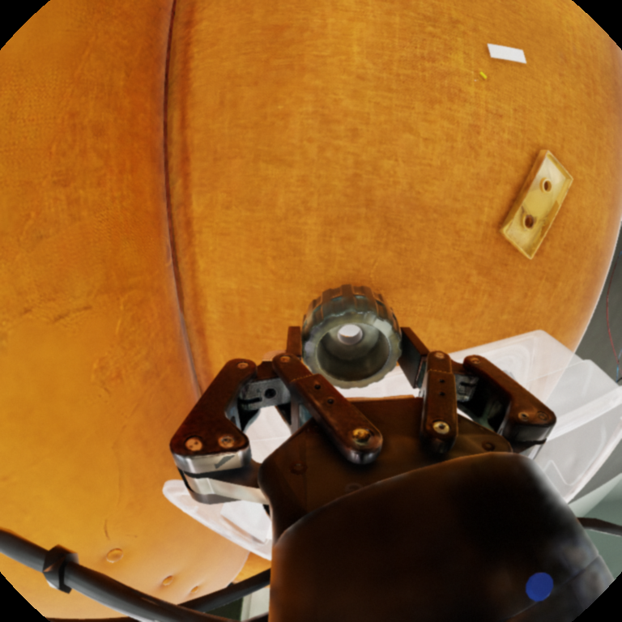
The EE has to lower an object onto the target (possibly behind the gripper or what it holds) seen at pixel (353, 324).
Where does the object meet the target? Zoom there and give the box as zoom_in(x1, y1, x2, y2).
zoom_in(270, 260, 400, 390)
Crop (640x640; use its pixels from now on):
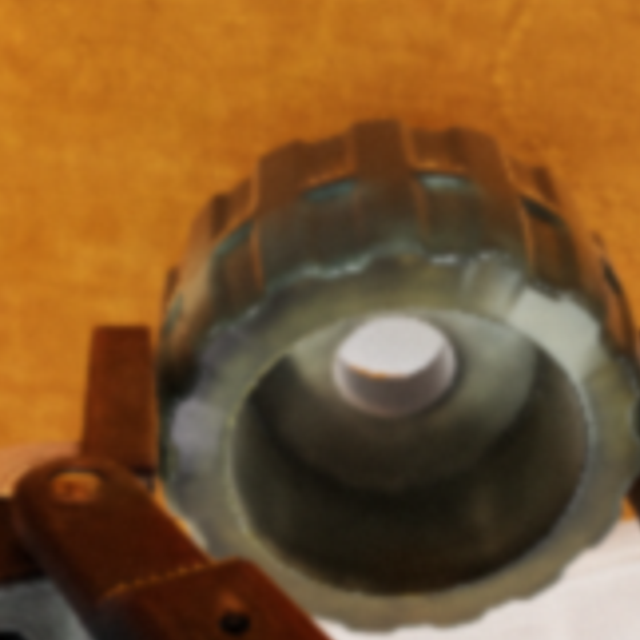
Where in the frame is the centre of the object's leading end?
(389, 326)
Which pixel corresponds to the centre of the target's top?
(409, 314)
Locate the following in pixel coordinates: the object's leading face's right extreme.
(614, 287)
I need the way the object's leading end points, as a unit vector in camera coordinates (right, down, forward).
[0.04, -0.48, 0.87]
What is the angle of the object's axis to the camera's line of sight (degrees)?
32°
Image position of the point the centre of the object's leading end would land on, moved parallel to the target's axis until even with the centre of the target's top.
(385, 302)
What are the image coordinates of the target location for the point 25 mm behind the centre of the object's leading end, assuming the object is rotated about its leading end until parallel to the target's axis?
(406, 440)
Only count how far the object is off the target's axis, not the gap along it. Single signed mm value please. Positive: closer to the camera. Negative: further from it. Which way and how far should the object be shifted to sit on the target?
-3
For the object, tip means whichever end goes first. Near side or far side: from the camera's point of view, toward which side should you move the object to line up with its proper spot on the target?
Far side
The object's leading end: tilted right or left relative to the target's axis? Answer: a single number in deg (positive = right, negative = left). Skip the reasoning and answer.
+1
